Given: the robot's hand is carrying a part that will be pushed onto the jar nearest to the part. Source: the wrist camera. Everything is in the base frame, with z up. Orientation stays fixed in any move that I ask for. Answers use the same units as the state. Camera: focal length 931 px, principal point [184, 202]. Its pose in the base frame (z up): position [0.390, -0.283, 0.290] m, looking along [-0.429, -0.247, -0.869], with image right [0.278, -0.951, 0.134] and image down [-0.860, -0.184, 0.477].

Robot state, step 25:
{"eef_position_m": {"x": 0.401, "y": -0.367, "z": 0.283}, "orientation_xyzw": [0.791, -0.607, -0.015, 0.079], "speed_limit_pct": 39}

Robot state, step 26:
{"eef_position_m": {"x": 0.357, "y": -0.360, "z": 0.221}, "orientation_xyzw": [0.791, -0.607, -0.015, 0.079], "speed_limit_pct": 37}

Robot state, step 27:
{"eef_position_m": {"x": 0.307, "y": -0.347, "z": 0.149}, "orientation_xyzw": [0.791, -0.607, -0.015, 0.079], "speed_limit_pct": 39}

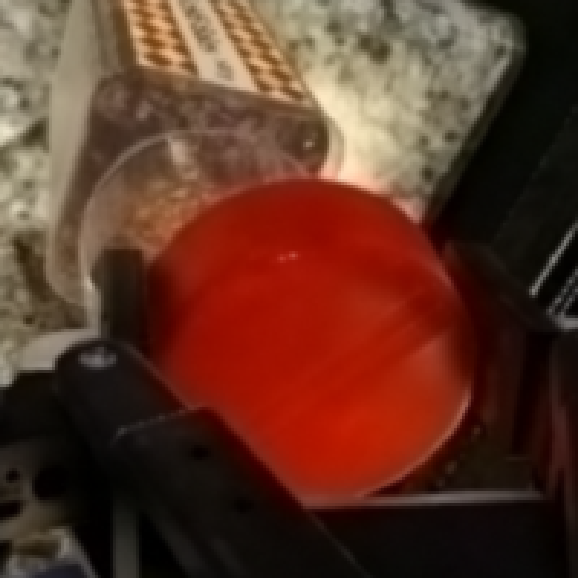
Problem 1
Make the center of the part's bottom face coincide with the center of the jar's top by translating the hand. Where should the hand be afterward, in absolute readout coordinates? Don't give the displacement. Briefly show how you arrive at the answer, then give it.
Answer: Now at {"x": 0.307, "y": -0.347, "z": 0.149}
Move by {"x": -0.004, "y": 0.011, "z": -0.008}
x: 0.307 - 0.004 = 0.303
y: -0.347 + 0.011 = -0.336
z: 0.149 - 0.008 = 0.141
Answer: {"x": 0.303, "y": -0.336, "z": 0.141}
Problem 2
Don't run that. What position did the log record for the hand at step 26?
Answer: {"x": 0.357, "y": -0.360, "z": 0.221}
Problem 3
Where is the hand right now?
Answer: {"x": 0.307, "y": -0.347, "z": 0.149}
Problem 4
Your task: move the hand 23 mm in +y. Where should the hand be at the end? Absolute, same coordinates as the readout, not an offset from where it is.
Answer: {"x": 0.307, "y": -0.324, "z": 0.149}
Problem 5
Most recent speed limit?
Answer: 39%
